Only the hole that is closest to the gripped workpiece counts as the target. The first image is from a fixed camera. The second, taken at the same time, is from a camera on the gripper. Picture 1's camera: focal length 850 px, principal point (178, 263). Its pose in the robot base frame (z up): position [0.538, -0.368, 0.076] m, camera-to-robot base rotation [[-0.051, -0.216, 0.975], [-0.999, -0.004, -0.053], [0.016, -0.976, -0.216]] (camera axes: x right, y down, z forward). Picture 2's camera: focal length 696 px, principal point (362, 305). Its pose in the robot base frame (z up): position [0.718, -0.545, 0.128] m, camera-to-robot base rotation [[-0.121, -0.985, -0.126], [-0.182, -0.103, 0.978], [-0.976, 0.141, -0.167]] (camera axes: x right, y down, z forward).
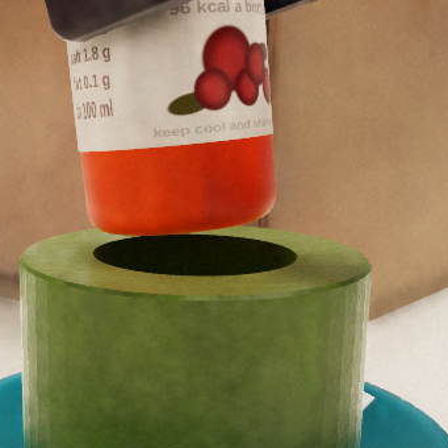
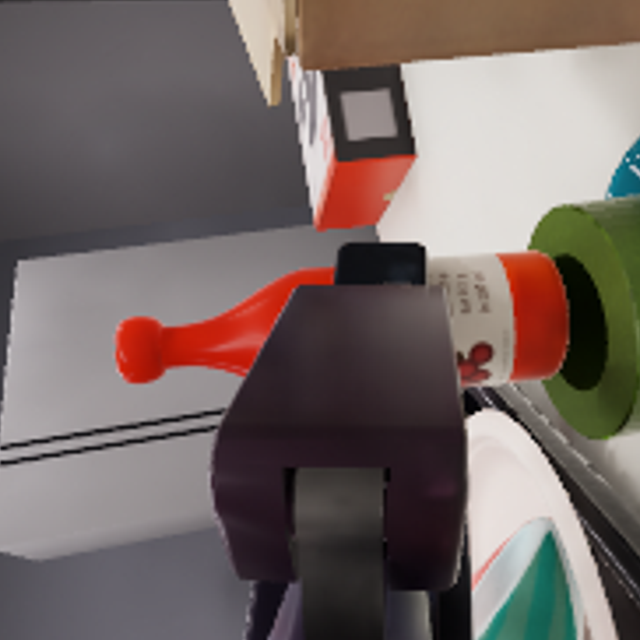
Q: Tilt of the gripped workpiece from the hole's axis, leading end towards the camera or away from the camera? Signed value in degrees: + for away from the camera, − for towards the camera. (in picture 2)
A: -5
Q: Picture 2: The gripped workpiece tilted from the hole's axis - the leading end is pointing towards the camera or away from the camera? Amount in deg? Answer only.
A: 5 deg towards
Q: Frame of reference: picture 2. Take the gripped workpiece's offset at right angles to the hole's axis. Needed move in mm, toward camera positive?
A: 1.5 mm
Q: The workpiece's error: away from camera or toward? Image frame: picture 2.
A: Away from the camera.
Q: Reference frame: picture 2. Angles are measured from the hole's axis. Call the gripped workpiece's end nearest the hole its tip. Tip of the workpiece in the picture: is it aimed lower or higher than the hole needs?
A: lower
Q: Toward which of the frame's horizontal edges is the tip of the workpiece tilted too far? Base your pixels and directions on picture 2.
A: Toward the bottom edge
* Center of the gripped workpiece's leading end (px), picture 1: (182, 223)
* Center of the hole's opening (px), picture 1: (194, 252)
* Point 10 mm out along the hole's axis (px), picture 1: (196, 196)
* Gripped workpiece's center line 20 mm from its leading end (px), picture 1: (172, 110)
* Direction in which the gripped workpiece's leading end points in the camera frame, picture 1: [0.09, 0.98, 0.18]
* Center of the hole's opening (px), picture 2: (571, 322)
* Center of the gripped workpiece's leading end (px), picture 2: (549, 313)
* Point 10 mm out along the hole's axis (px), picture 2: (535, 328)
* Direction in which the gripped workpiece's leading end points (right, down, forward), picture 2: [0.99, -0.09, 0.07]
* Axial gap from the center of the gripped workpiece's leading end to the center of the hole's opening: 4.7 mm
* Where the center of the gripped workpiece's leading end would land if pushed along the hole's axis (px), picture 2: (566, 310)
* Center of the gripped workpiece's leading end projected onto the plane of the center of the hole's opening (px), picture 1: (182, 249)
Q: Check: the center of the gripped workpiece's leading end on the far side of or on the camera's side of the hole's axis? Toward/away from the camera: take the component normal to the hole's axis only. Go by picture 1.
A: Far side
